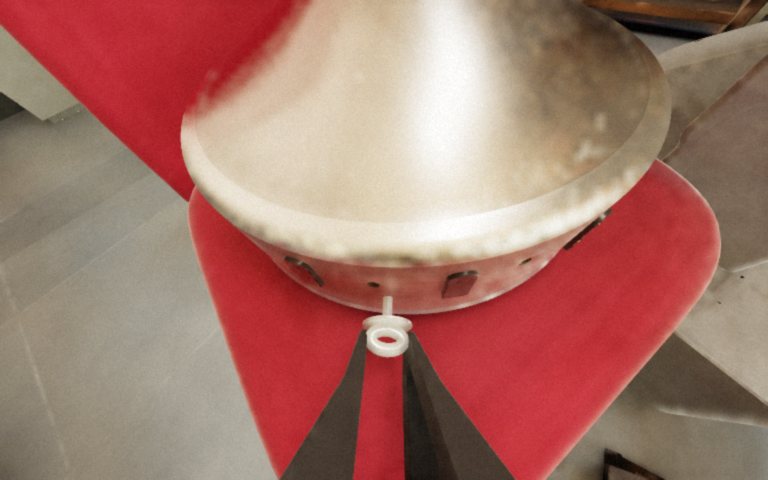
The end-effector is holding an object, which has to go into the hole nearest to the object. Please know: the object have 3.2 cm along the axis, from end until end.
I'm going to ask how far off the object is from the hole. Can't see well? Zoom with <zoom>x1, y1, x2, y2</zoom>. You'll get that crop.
<zoom>330, 270, 430, 370</zoom>
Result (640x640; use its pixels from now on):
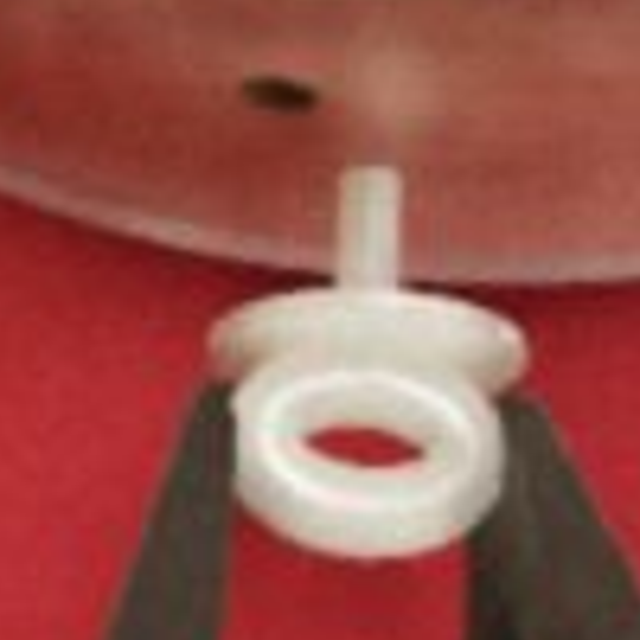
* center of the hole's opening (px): [279, 96]
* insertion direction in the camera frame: [0.13, -0.86, 0.49]

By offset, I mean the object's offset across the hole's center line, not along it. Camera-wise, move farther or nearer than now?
Nearer

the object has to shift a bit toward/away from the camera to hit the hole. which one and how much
toward, 8.8 mm
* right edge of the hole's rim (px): [315, 102]
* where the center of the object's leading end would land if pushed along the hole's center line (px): [374, 140]

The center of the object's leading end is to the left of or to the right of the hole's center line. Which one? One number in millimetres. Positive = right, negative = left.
9.0
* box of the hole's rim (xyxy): [244, 84, 315, 109]
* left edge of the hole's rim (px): [244, 91]
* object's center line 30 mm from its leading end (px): [363, 534]
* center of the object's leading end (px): [369, 178]

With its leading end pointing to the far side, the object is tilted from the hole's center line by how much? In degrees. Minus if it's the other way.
9

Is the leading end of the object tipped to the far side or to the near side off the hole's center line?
far side
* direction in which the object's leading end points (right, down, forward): [0.03, -0.79, 0.61]
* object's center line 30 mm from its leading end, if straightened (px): [324, 539]
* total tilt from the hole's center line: 10 degrees
